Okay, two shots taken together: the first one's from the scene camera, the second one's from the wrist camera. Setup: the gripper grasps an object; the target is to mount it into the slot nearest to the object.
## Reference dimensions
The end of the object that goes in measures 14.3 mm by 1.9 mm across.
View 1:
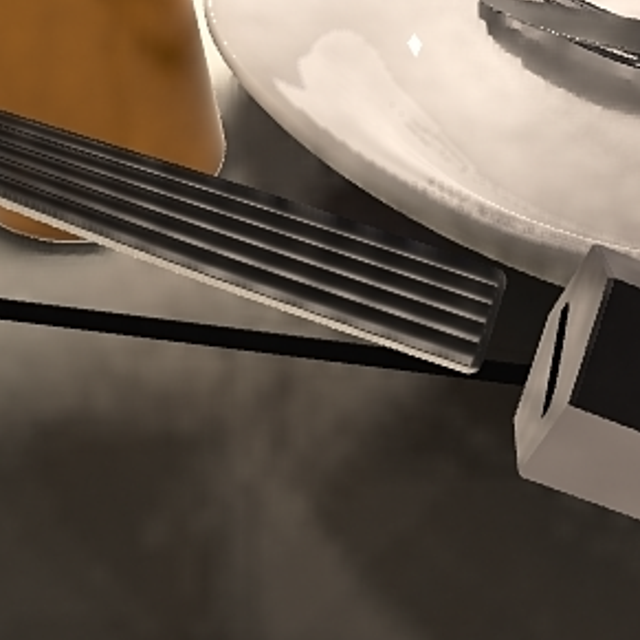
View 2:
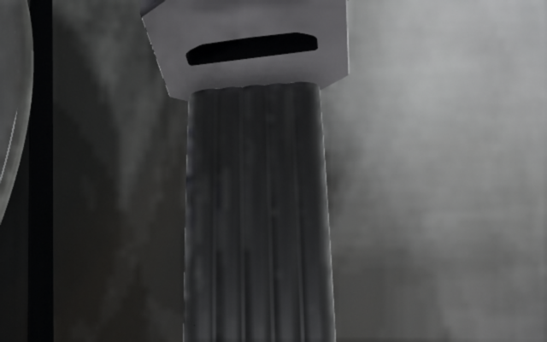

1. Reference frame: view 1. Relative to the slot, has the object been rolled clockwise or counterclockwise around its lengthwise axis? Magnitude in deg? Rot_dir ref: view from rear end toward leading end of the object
2 deg clockwise

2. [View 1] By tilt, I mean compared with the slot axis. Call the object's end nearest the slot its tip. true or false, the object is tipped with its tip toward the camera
true

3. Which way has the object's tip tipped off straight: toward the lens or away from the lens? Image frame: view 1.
Toward the lens, by 6°.

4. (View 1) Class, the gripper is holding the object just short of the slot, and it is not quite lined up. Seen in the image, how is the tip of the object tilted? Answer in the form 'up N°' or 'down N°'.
up 3°

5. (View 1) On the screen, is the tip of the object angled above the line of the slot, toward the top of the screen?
Yes

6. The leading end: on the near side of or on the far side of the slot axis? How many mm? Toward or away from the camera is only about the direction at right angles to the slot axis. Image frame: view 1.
1.3 mm to the near side

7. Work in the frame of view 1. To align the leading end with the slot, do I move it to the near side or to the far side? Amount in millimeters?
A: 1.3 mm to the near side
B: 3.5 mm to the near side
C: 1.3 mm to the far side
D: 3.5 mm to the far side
C
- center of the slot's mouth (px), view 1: (557, 354)
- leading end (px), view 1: (494, 321)
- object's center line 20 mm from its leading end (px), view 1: (311, 260)
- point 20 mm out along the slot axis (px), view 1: (381, 286)
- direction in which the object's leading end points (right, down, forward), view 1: [0.95, 0.32, 0.06]
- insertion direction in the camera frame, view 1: [0.92, 0.37, 0.16]
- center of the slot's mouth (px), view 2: (251, 47)
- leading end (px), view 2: (253, 86)
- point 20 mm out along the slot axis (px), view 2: (258, 186)
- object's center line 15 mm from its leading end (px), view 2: (256, 209)
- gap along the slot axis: 7.7 mm
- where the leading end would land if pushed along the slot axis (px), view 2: (251, 38)
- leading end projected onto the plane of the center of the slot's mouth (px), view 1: (562, 347)

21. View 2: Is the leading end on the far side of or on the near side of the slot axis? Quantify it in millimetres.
1.5 mm to the near side

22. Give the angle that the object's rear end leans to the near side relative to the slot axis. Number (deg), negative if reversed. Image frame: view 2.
-6

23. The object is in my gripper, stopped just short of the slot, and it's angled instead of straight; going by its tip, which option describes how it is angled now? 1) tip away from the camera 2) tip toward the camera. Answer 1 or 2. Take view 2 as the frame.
2
